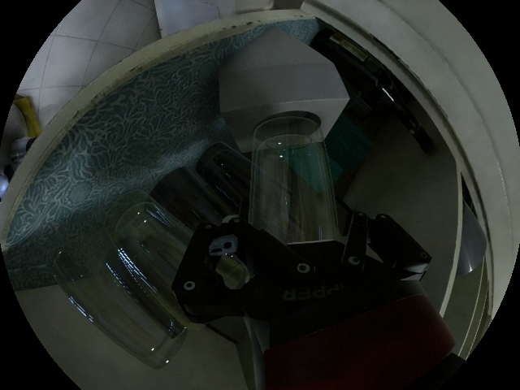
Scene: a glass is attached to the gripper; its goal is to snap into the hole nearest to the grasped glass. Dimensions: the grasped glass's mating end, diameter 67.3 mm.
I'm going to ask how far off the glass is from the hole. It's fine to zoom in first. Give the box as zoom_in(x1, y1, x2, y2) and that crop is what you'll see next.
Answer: zoom_in(150, 90, 380, 320)
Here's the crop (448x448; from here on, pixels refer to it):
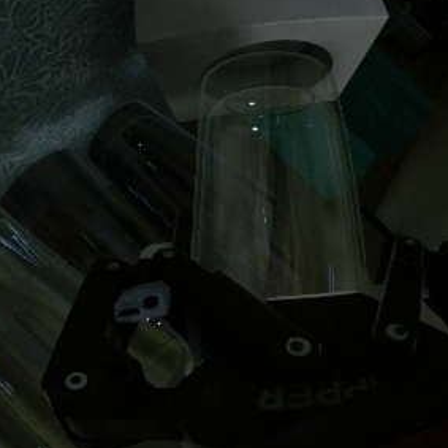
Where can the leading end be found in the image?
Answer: [267, 78]
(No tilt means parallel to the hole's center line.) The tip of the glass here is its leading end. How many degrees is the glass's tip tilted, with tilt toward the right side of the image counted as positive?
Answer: 7°
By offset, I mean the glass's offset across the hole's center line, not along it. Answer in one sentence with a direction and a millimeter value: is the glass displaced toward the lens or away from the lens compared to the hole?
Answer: It is displaced 5.7 mm toward the lens.
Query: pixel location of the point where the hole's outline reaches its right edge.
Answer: [333, 64]
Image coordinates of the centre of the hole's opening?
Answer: [267, 76]
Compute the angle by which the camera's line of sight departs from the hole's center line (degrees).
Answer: 65°
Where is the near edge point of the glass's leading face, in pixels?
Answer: [260, 49]
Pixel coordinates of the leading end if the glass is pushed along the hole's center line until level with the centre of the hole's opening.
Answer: [265, 71]
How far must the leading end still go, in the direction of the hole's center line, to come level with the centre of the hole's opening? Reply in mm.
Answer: 3.8 mm
